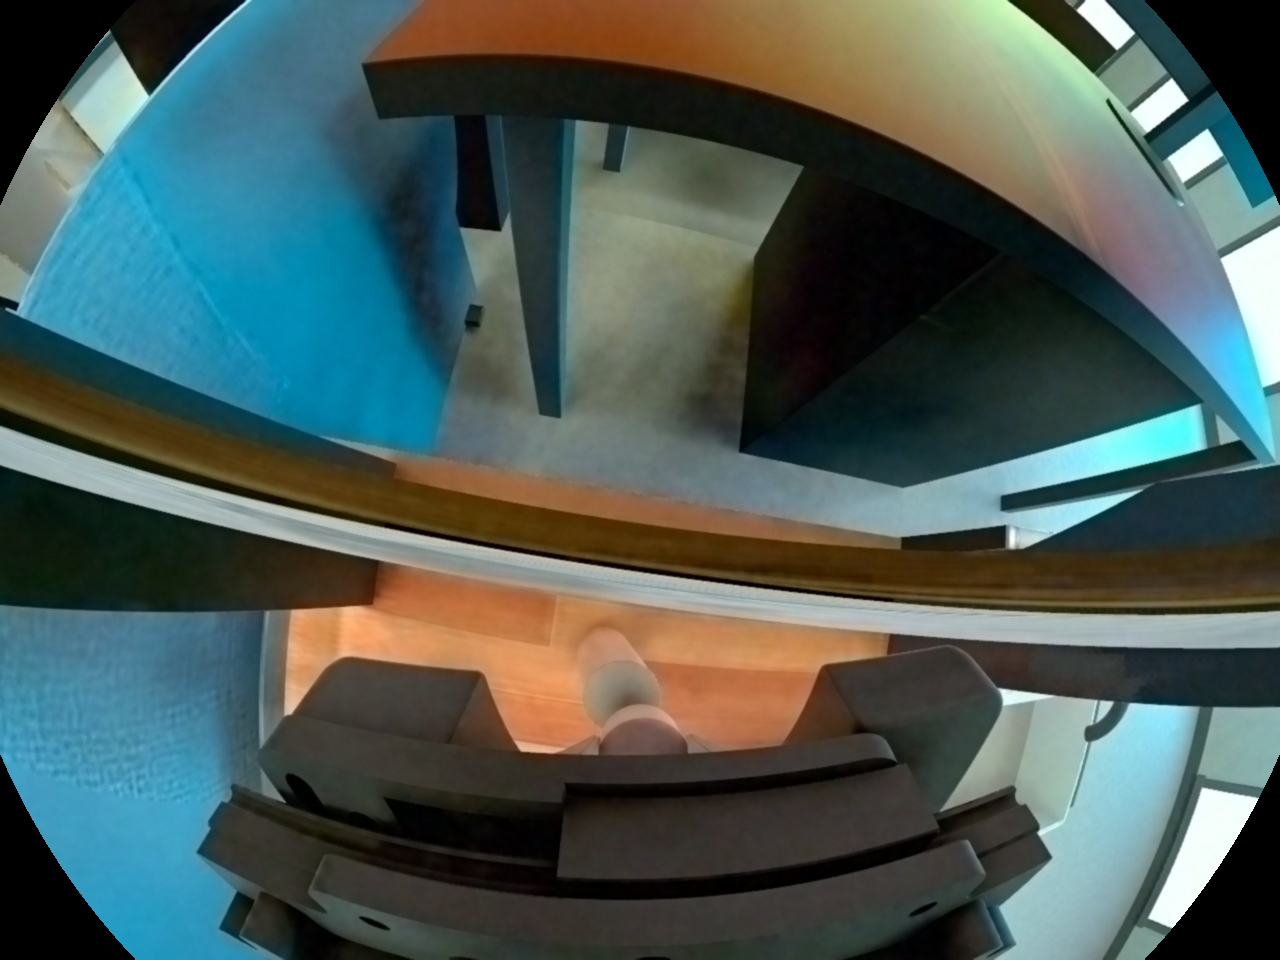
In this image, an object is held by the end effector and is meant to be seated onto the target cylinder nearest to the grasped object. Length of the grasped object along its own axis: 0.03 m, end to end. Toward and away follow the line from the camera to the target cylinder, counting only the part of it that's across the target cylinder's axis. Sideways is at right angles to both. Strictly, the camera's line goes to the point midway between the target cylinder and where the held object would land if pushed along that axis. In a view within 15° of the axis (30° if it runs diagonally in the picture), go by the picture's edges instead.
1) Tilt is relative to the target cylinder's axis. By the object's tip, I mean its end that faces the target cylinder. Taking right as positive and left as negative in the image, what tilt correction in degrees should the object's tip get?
-3°

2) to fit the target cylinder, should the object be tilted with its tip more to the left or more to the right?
left

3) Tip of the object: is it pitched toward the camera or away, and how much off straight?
Away, 11°

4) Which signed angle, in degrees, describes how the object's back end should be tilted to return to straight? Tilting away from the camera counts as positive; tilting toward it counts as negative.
+11°

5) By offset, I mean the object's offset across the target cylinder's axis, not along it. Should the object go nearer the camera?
Yes

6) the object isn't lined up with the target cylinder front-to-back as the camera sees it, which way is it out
back, away from the camera

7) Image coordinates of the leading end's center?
[640, 741]

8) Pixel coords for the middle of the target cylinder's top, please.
[622, 697]

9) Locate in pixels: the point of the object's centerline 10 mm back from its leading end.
[641, 747]

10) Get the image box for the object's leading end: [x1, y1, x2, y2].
[600, 704, 679, 777]

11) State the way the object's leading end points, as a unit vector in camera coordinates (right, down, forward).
[-0.04, 0.31, 0.95]

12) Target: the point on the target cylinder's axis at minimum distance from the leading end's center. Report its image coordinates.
[625, 704]

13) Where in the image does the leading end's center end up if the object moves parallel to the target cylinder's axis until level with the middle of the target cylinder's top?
[636, 733]
